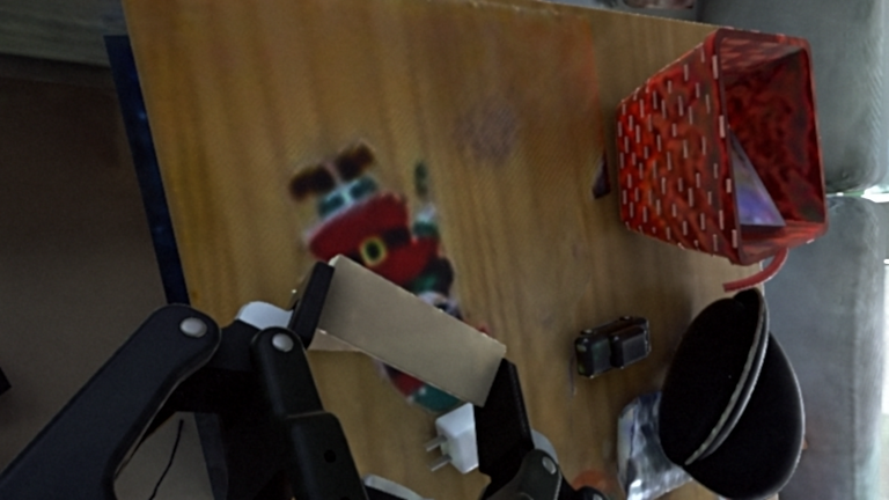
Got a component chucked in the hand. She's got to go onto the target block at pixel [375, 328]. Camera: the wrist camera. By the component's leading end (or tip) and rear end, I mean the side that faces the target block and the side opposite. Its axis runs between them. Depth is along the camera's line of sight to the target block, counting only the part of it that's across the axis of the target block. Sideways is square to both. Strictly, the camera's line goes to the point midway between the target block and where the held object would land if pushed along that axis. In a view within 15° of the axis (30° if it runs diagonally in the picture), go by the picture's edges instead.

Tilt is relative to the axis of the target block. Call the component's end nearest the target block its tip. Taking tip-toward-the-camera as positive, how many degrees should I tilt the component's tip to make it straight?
6.3 degrees
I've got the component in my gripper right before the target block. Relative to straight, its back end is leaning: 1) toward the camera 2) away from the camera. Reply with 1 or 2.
1
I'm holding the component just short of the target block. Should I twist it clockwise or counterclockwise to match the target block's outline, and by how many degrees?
Counterclockwise, 21.7 degrees.
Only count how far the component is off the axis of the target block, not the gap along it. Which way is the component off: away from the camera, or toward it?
toward
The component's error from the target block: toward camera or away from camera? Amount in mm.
Toward camera, 10 mm.
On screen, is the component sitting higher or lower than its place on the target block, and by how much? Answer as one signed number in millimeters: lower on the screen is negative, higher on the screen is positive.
+3 mm
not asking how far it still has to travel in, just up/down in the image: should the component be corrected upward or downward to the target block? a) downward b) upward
a
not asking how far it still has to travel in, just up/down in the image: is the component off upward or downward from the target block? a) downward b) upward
b
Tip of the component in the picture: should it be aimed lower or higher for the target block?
higher
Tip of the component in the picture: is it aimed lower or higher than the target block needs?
lower
